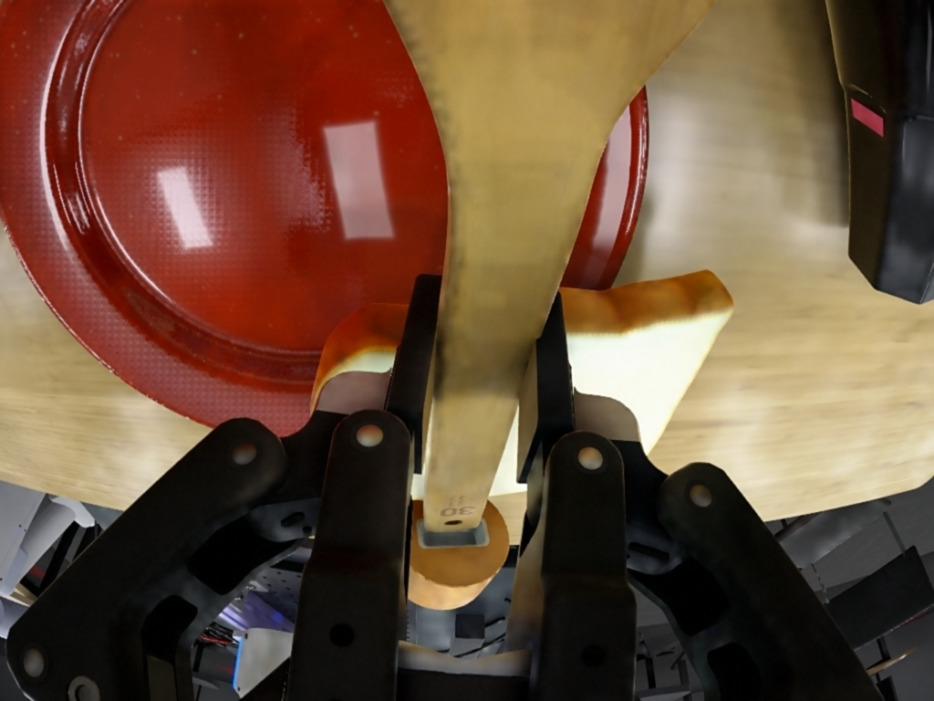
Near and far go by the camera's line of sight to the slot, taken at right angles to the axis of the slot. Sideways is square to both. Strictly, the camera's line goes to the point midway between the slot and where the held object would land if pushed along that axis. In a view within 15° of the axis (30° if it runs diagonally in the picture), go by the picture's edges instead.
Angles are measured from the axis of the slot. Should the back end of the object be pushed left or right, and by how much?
Right, 4°
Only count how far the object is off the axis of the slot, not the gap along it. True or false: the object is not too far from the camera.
False
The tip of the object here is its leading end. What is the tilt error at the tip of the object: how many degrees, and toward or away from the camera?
15° away from the camera
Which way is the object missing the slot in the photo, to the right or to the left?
It's missing it to the left.
